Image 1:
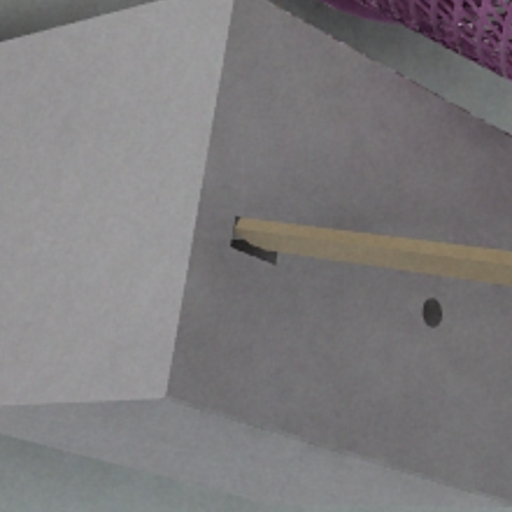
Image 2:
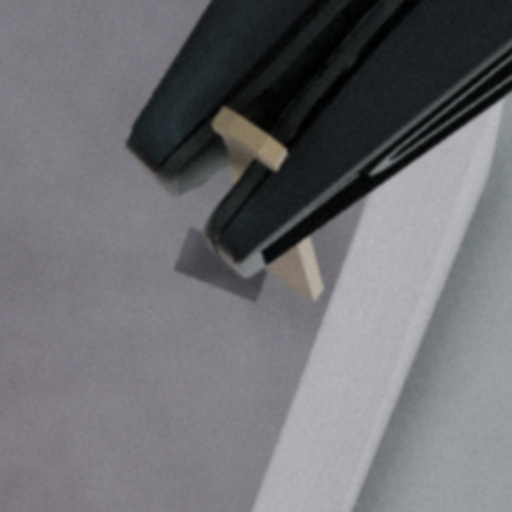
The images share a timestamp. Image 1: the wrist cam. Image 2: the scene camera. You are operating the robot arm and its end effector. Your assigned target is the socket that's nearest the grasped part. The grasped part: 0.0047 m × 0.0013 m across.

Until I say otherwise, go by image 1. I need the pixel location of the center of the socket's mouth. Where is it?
[255, 240]
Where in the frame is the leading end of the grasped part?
[244, 232]
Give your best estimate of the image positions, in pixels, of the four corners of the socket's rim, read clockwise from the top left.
[235, 215], [280, 234], [275, 265], [230, 247]
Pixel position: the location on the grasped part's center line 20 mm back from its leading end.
[358, 248]
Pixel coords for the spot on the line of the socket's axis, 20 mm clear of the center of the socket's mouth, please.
[386, 224]
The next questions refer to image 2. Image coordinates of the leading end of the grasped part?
[294, 280]
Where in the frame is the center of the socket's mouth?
[222, 264]
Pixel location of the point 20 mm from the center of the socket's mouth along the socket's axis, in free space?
[169, 282]
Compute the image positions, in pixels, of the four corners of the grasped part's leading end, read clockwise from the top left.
[274, 256], [324, 290], [314, 303], [265, 270]
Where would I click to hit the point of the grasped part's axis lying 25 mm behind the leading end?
[285, 252]
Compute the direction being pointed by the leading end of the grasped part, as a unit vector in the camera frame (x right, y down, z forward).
[0.08, 0.12, 0.99]
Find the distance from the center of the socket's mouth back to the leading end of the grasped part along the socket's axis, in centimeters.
0.6
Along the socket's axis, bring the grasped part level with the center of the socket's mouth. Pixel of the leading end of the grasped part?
[308, 274]
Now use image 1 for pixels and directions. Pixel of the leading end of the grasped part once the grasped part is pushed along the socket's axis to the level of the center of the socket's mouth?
[209, 237]
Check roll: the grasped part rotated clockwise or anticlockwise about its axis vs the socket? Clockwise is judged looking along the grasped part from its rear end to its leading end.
clockwise
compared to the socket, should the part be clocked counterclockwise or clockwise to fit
counterclockwise
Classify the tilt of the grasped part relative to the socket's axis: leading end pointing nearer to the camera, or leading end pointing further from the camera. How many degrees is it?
10° further
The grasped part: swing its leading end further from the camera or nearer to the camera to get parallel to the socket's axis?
nearer
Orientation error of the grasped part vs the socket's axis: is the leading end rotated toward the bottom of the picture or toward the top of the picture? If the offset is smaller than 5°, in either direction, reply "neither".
up
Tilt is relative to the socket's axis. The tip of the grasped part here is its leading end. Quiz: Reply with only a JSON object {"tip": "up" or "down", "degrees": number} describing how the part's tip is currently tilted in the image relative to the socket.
{"tip": "up", "degrees": 9}
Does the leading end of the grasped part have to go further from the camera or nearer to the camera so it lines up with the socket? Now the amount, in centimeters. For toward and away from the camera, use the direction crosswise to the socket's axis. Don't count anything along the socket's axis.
0.7 cm further
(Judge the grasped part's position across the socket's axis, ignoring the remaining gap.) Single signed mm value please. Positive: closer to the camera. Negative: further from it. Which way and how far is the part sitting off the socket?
7
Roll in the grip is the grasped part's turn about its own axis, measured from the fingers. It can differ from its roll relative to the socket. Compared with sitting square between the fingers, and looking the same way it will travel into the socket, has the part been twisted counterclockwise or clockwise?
counterclockwise
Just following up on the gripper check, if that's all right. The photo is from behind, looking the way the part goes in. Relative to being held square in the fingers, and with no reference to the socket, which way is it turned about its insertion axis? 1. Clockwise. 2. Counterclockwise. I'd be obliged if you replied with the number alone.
2
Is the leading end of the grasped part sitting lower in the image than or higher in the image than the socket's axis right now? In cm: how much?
0.1 cm higher
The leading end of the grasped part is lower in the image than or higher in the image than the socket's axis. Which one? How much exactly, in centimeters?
0.1 cm higher
